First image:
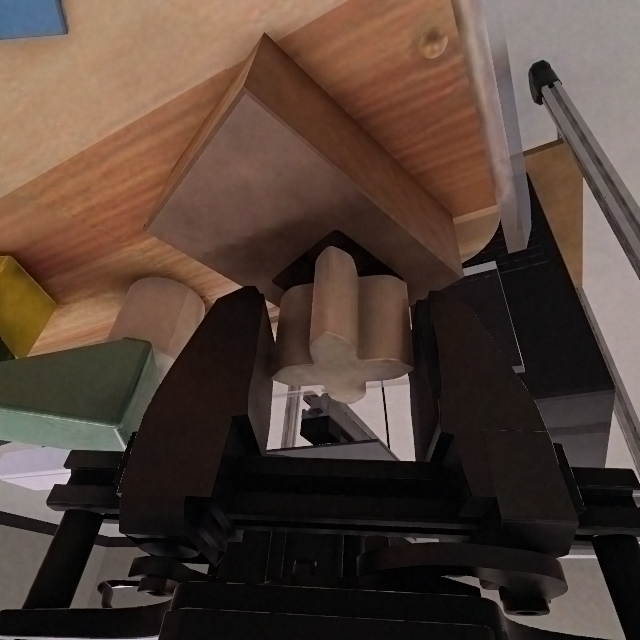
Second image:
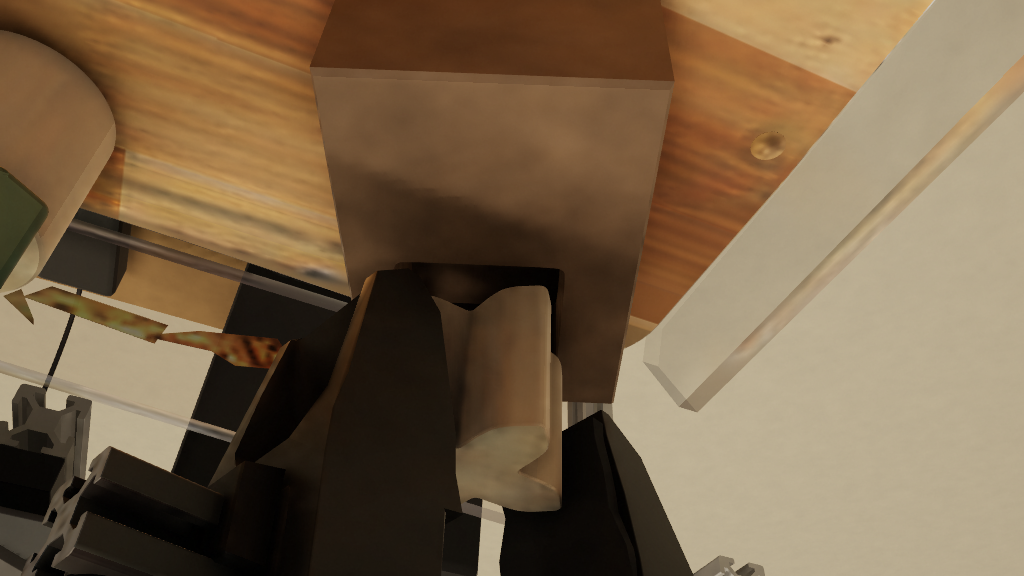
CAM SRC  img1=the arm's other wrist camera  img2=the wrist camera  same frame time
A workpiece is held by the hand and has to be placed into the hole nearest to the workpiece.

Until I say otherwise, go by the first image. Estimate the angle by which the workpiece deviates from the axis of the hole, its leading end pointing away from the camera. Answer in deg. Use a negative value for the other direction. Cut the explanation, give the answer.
-1
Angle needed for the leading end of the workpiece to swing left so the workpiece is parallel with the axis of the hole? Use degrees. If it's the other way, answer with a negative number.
-1
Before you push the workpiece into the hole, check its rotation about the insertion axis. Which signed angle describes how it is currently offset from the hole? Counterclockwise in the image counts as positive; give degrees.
+9°
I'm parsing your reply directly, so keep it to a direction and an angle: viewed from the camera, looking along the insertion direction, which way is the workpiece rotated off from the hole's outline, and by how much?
counterclockwise 9°
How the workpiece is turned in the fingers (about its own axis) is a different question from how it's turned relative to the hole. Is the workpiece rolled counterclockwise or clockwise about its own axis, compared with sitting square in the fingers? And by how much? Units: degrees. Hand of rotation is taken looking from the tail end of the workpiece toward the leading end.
35 degrees clockwise
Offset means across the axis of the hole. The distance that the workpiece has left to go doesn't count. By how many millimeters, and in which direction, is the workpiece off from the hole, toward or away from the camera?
1.5 mm away from the camera
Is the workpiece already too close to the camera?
No
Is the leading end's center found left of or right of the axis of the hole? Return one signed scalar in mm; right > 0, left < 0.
1.5
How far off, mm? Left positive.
-1.5 mm
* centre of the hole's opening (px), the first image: (336, 281)
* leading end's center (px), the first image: (341, 291)
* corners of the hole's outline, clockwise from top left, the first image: (269, 281), (336, 227), (406, 280), (337, 322)
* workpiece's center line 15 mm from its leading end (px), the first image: (340, 339)
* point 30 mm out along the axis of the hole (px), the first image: (330, 382)
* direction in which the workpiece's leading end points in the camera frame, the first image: [0.05, -0.81, 0.58]
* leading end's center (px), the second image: (478, 338)
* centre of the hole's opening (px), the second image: (480, 319)
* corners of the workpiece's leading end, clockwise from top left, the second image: (383, 293), (548, 283), (563, 378), (419, 385)
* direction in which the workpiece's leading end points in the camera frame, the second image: [0.04, -0.74, 0.67]
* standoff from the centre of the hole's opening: 2.2 mm
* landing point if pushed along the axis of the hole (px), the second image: (479, 328)
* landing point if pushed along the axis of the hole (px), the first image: (342, 285)
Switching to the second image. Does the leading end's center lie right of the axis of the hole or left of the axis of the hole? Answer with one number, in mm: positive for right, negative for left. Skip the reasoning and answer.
0.0
